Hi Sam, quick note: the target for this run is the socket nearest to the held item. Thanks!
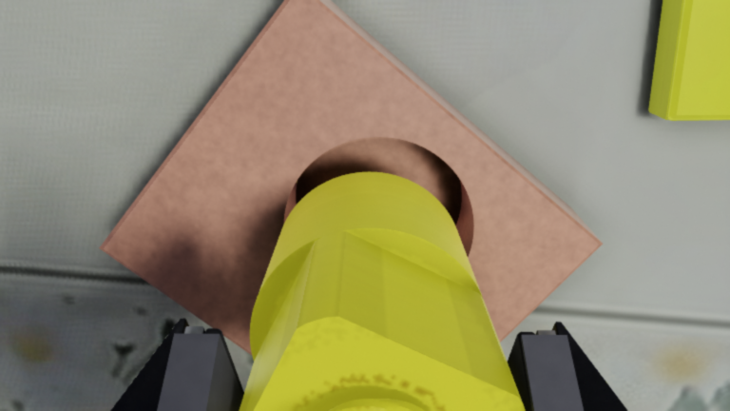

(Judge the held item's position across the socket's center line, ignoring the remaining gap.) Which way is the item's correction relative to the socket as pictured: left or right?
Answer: Right
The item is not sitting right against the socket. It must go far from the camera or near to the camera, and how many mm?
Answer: Near to the camera, by 6 mm.
